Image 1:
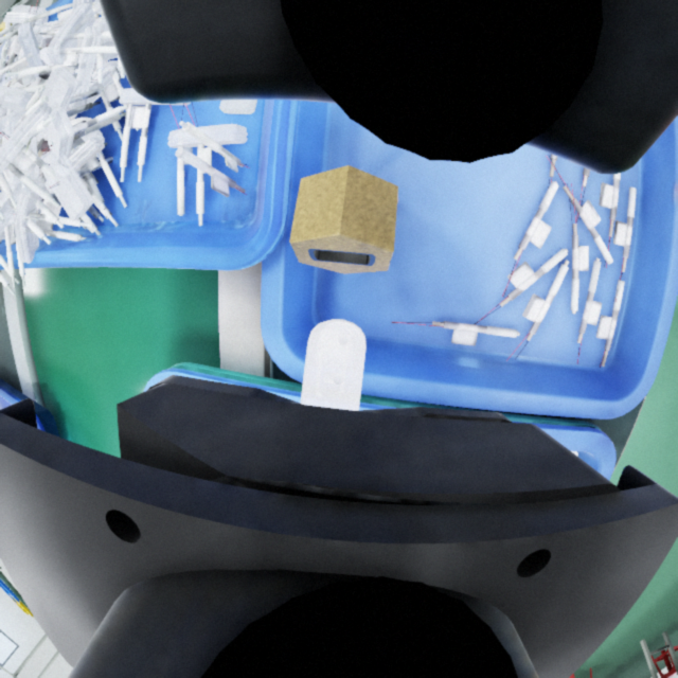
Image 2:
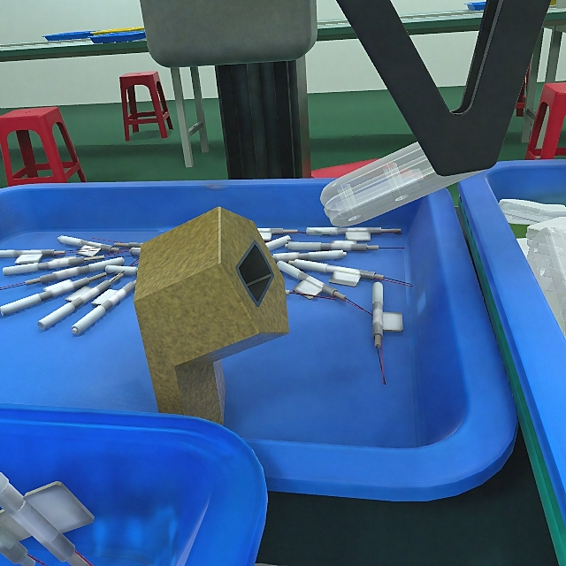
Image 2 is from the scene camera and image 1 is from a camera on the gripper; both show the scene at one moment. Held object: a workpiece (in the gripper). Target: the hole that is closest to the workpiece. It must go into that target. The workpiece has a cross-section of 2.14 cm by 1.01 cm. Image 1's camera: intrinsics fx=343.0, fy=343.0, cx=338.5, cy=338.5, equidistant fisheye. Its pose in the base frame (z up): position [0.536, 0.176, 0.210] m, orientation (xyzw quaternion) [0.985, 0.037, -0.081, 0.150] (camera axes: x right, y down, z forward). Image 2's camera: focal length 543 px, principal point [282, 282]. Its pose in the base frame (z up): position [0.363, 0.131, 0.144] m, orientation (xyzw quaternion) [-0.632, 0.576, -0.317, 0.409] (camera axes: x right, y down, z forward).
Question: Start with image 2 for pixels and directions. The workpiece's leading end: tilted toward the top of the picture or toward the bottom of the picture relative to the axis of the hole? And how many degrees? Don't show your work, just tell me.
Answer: up, 0.4 degrees
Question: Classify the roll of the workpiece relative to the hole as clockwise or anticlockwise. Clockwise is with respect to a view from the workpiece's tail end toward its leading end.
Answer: clockwise
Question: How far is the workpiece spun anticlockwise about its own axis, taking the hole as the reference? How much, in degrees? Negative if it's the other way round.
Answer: -27.0
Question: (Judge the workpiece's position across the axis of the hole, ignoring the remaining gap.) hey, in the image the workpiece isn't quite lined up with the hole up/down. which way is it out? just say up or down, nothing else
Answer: up
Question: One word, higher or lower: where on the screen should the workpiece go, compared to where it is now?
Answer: lower
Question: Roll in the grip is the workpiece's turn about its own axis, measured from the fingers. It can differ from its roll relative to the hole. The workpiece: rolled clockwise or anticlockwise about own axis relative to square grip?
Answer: clockwise
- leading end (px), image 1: [339, 320]
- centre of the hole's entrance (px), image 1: [342, 257]
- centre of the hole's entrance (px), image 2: [256, 271]
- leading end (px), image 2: [326, 212]
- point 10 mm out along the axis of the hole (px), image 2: [284, 260]
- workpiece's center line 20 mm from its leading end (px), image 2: [388, 184]
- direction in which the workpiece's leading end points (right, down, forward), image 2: [-0.88, 0.35, 0.33]
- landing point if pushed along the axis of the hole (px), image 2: [246, 248]
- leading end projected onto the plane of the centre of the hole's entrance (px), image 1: [347, 251]
